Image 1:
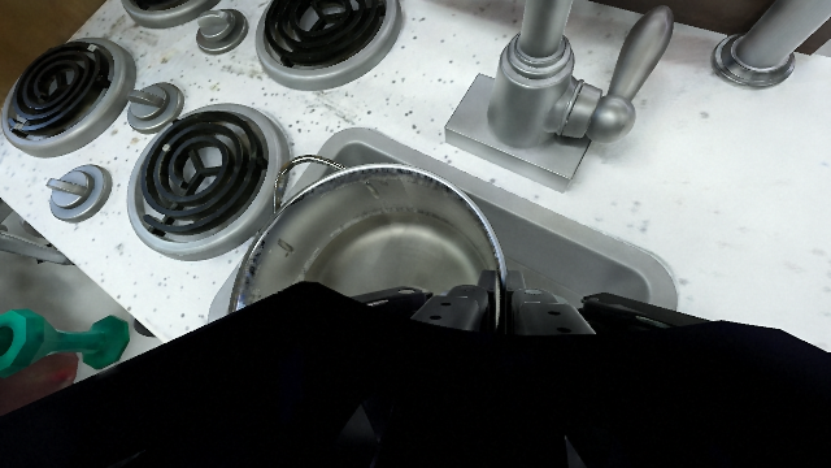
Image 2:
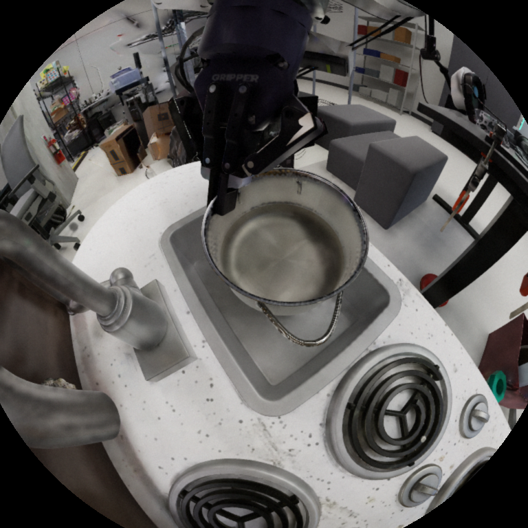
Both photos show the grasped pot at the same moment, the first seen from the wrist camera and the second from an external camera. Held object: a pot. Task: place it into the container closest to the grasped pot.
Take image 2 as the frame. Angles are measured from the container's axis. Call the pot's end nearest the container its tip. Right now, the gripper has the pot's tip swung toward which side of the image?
Left
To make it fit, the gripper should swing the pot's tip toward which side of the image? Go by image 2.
Right
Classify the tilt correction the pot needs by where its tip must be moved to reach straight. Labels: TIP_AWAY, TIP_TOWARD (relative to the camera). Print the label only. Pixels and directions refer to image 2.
TIP_TOWARD
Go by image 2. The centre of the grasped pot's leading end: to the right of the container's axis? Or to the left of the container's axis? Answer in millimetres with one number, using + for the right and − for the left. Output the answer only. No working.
14.3
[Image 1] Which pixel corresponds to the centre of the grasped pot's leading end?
(397, 310)
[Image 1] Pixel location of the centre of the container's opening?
(420, 302)
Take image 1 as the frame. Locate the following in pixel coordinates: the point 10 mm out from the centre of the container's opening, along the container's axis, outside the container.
(417, 300)
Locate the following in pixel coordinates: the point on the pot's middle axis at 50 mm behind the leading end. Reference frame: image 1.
(366, 293)
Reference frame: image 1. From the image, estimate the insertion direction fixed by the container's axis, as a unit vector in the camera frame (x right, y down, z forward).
[0.16, 0.31, 0.94]
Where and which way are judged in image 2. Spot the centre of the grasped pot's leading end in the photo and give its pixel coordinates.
(281, 258)
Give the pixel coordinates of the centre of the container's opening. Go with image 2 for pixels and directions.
(267, 262)
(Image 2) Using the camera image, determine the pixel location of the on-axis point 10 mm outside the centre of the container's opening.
(267, 257)
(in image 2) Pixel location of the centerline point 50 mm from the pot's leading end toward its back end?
(285, 229)
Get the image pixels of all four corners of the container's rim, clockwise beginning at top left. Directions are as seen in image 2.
(166, 234), (267, 182), (394, 298), (268, 406)
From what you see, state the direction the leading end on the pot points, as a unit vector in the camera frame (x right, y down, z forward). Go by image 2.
[0.02, 0.44, 0.90]
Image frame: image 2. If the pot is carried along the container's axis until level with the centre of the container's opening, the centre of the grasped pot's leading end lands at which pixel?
(281, 262)
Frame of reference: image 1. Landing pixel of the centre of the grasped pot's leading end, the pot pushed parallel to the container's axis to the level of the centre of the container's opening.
(399, 311)
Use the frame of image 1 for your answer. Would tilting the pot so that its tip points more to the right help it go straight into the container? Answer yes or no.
no
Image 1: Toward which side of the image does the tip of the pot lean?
Right
